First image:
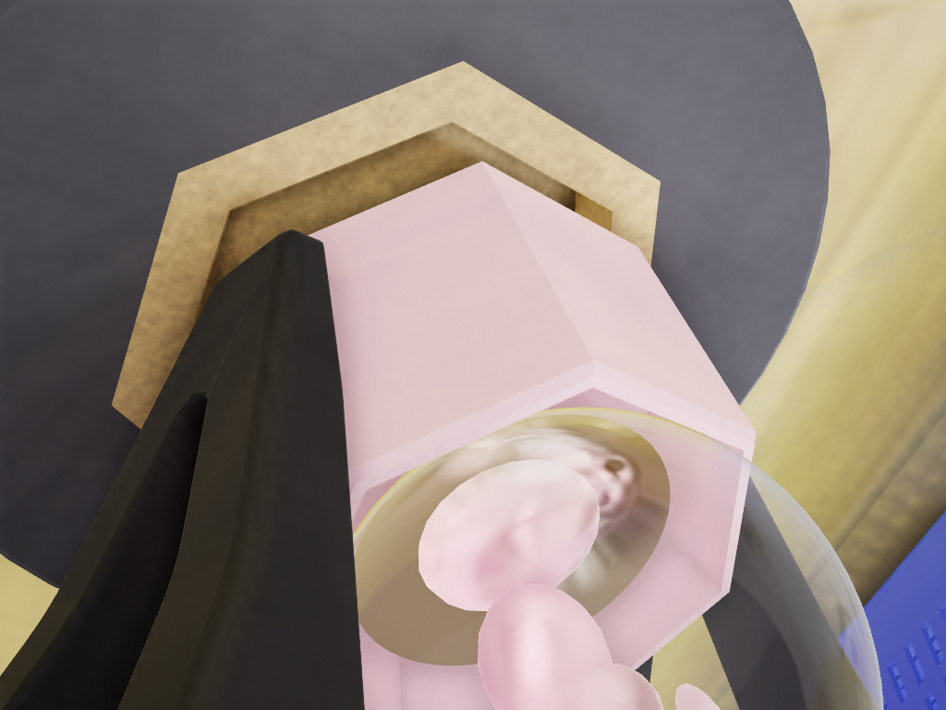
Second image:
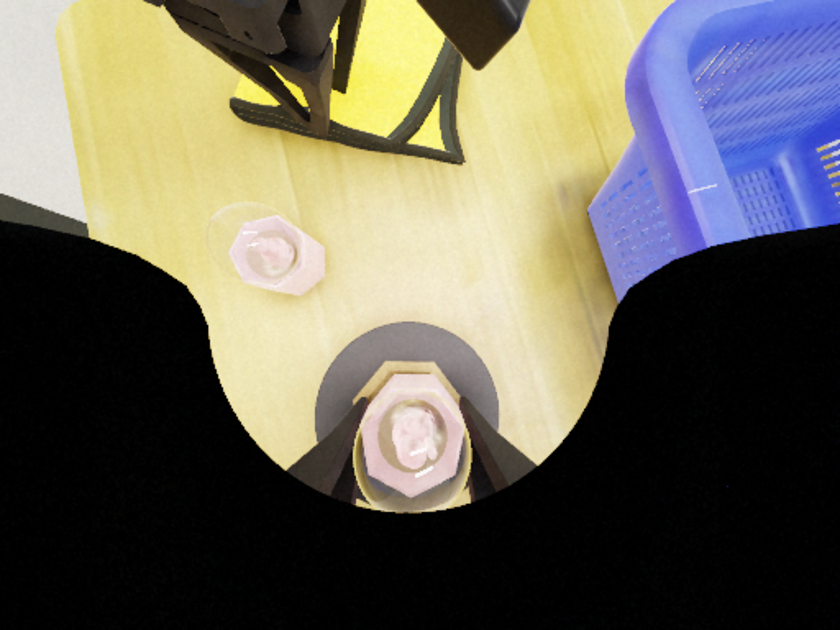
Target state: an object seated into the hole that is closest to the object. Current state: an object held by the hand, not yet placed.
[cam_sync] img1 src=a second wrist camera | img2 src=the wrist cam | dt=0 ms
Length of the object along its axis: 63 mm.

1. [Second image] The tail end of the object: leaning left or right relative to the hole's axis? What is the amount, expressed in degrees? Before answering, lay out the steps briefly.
Leading end at (413, 417)
50 mm back along its center line: (414, 454)
If it were straight, that would be at (416, 463)
The difference has a component of 2.2 px left
At about 2.88 px/mm, that's 2.2 / 2.88 = 0.8 mm
Its tail end leans asin(0.8 / 50) = 1° that way, so its leading end points right
So: left, 1°
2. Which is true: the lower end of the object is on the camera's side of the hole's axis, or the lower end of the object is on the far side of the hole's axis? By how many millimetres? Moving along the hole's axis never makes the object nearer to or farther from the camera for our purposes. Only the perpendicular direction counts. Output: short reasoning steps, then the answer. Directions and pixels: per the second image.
The second image: leading end at (413, 417), hole at (408, 414)
The first image: leading end at (438, 372), hole at (410, 338)
Let g be the gap along the axis, d the offset away from the second image's camera, and s the offset to the right in the second image
s ≈ 2.7 mm
In the second image it looks 1.6 mm out along the axis: 0.29 g + 0.96 d - 0.03 s = 1.6
In the first image it looks 4.7 mm out along the axis: 0.66 g + 0.49 d + 0.57 s = 4.7
Solving: g = 4.5 mm, d = 0.4 mm
So: far side, 0.4 mm
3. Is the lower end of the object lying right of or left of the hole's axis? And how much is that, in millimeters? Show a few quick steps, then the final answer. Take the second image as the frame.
Leading end at (413, 417), hole at (408, 414)
Gap along the axis ≈ 4.5 mm
Pushed straight in, it lands at (413, 414)
Its miss has a component of 4.8 px right
Scale that way ≈ 1.77 px/mm
Offset = 4.8 / 1.77 = 2.7 mm
So: right, 2.7 mm
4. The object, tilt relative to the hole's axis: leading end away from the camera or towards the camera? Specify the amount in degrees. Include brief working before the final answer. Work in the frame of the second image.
Leading end at (413, 417)
50 mm back along its center line: (414, 454)
If it were straight, that would be at (416, 463)
The difference has a component of 9.6 px towards the camera
At about 3.01 px/mm, that's 9.6 / 3.01 = 3.2 mm
Its tail end leans asin(3.2 / 50) = 4° that way, so its leading end points away from the camera
So: away, 4°
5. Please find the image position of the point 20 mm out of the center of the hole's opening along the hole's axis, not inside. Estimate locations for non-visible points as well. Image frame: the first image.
(464, 463)
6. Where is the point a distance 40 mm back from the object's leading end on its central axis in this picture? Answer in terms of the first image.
(591, 662)
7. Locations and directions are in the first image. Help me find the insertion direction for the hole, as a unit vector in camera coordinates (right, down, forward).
[-0.31, -0.62, 0.72]
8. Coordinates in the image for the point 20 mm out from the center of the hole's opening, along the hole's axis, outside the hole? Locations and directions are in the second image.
(408, 426)
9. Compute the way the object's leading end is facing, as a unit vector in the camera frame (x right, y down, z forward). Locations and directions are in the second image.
[-0.03, 0.15, 0.99]
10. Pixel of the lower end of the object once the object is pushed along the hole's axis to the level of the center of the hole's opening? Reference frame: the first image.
(427, 347)
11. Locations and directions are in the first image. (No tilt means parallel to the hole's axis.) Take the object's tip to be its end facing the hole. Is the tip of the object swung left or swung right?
It's swung left.
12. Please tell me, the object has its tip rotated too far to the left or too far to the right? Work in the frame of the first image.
Too far to the left.
